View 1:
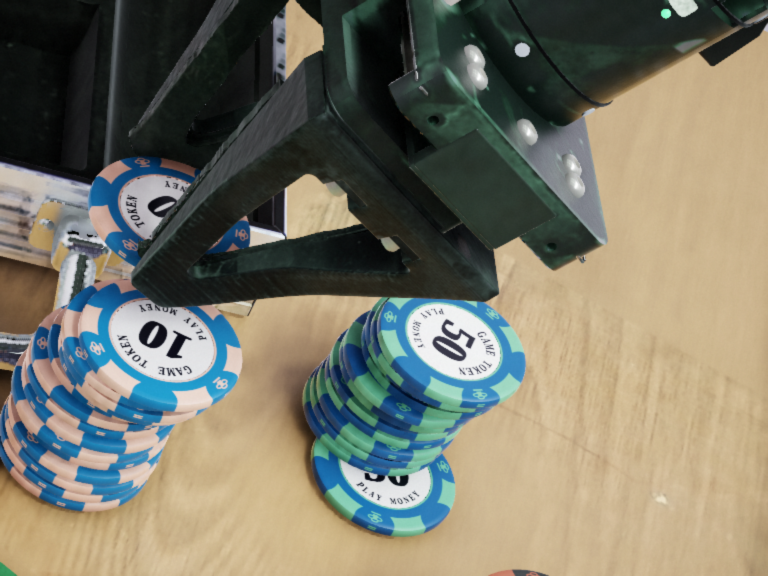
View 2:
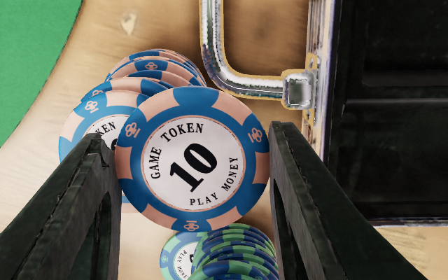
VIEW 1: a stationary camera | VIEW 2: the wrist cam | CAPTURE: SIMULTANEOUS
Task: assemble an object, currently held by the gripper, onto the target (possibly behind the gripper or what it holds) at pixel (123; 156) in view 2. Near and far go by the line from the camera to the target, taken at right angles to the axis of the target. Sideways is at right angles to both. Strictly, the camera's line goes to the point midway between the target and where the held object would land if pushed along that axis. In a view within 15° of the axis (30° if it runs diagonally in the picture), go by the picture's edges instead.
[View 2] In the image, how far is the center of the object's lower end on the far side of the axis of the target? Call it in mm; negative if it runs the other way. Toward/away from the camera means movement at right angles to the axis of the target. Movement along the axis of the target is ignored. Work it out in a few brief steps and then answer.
View 2: leading end at (194, 160), target at (123, 156)
View 1: leading end at (167, 223), target at (163, 339)
Let g be the gap along the axis, d the offset away from view 2's camera, and s the offset to the right in view 2
s ≈ 18.4 mm
In view 2 it looks -8.9 mm out along the axis: 0.43 g + 0.89 d - 0.16 s = -8.9
In view 1 it looks 25.4 mm out along the axis: 0.72 g - 0.13 d + 0.68 s = 25.4
Solving: g = 15.4 mm, d = -14.1 mm
=> -14.1

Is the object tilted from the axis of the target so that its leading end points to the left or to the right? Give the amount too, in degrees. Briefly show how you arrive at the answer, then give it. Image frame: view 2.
Leading end at (194, 160)
10 mm back along its center line: (192, 176)
If it were straight, that would be at (191, 176)
The difference has a component of 1.1 px to the right
At about 4.23 px/mm, that's 1.1 / 4.23 = 0.3 mm
Its back end leans asin(0.3 / 10) = 2° that way, so its leading end points to the left
=> Left, 2 degrees
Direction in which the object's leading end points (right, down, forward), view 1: [-0.36, 0.69, 0.63]
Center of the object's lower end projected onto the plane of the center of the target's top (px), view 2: (197, 141)
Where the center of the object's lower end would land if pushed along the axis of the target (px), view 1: (148, 266)
